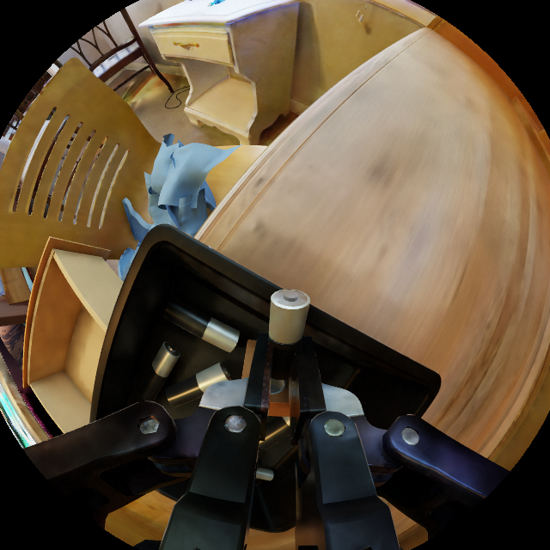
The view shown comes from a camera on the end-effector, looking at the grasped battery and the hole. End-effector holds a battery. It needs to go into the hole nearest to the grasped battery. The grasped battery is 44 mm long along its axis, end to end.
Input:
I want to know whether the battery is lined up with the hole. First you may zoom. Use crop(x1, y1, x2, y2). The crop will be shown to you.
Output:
crop(210, 300, 340, 430)
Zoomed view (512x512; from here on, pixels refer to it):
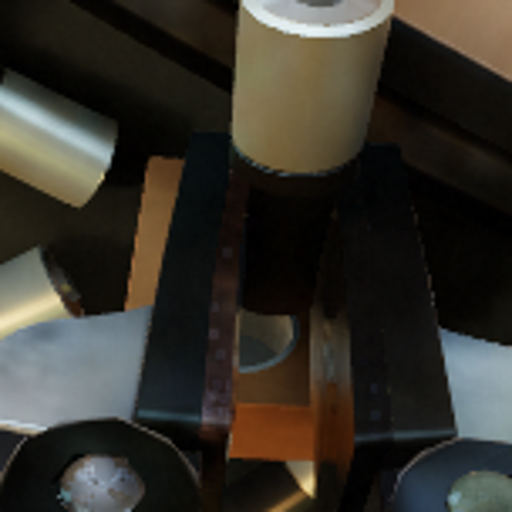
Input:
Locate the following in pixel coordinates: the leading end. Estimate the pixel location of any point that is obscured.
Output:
x=275, y=284
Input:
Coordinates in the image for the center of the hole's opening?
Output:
x=232, y=327
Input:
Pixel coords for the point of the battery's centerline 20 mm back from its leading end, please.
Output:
x=292, y=177
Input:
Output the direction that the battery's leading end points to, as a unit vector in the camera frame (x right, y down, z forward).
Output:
[-0.06, 0.84, 0.55]
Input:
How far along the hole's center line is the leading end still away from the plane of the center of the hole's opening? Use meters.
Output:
0.008 m
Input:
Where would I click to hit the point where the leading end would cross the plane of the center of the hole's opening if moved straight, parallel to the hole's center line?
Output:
x=269, y=319
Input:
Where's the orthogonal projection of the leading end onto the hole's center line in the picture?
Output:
x=236, y=292
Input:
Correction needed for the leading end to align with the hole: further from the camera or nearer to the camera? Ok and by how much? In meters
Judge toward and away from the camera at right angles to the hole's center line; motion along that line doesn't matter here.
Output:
nearer, 0.002 m
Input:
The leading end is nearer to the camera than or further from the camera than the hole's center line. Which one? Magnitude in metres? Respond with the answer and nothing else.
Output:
further, 0.002 m
